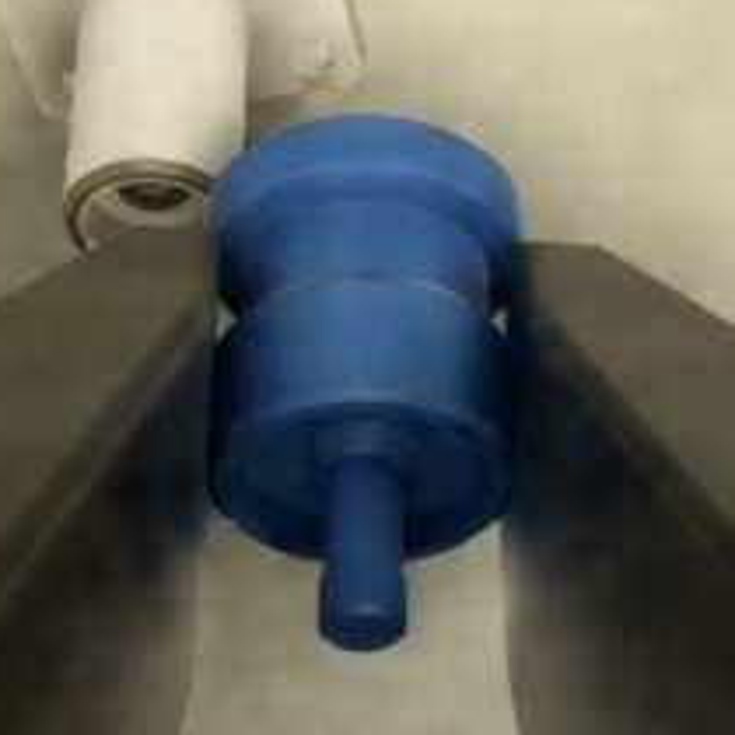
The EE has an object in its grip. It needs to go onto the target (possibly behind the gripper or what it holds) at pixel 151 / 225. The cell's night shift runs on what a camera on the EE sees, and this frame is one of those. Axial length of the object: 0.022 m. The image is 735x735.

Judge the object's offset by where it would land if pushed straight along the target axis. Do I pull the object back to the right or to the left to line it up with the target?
left
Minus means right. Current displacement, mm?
-9.8 mm
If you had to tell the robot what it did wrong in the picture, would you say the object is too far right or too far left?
I'd say it's too far right.
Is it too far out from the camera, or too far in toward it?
Too far in toward the camera, 3.3 mm.
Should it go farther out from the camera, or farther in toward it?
Farther out from the camera, 3.3 mm.
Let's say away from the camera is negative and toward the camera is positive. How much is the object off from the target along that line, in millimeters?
+3.3 mm
